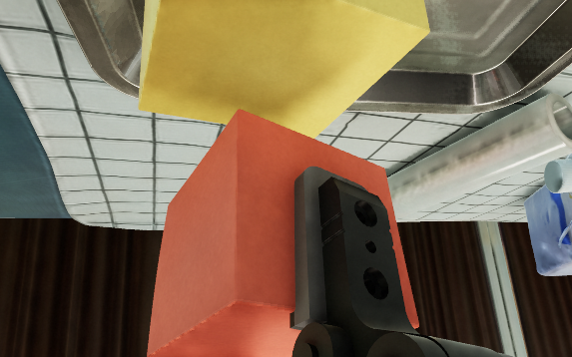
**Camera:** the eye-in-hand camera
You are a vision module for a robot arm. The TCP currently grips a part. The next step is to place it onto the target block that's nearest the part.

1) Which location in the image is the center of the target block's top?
[268, 75]

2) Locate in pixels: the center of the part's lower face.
[272, 186]

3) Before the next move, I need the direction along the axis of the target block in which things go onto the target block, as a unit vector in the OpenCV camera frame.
[-0.07, -0.95, 0.30]

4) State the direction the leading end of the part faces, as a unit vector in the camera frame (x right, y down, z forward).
[-0.07, -0.84, 0.54]

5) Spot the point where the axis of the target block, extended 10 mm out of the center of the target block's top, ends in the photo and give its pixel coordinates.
[269, 104]

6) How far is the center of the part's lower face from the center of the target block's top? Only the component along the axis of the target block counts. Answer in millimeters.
31.9 mm

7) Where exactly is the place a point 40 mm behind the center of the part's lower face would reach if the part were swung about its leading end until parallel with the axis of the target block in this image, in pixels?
[279, 319]

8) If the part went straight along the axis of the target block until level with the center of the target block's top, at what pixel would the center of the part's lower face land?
[268, 97]

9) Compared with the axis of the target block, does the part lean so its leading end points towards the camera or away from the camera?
Away

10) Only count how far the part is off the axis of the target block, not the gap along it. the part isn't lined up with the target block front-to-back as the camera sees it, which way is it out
back, away from the camera

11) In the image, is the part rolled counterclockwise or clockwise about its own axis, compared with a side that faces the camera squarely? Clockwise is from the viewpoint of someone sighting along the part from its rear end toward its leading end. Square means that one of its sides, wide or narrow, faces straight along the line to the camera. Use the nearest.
Clockwise

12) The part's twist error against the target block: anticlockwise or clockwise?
The twist error is clockwise.

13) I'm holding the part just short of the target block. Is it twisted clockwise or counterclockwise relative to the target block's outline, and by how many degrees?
Clockwise, 9.2 degrees.

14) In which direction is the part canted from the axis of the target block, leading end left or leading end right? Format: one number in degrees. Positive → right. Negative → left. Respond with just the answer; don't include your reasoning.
0.6
